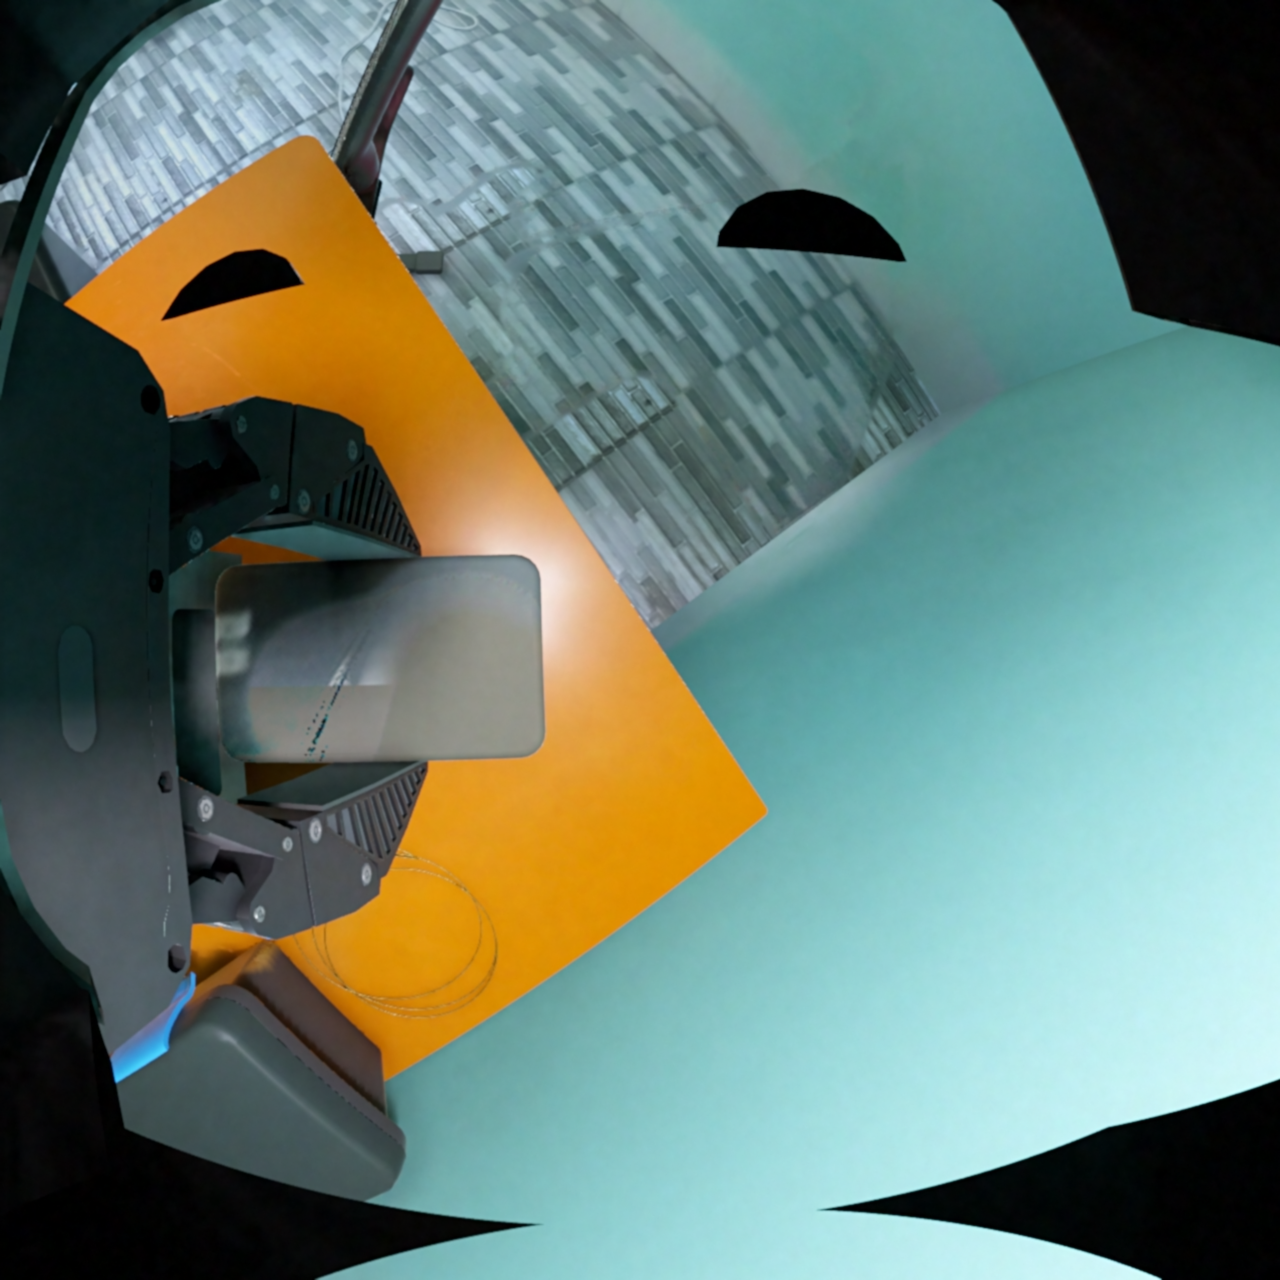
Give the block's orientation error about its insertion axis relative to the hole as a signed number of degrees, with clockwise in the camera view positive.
3°

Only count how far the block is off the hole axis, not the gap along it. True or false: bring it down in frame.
True

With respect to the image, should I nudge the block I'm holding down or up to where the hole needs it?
down

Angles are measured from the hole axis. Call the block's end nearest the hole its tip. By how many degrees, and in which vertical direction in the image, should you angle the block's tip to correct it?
5° up

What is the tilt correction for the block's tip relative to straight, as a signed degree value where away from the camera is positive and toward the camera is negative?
+15°

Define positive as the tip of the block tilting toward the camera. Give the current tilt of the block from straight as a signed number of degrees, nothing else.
15

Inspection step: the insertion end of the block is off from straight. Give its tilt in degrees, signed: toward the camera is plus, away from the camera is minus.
15°
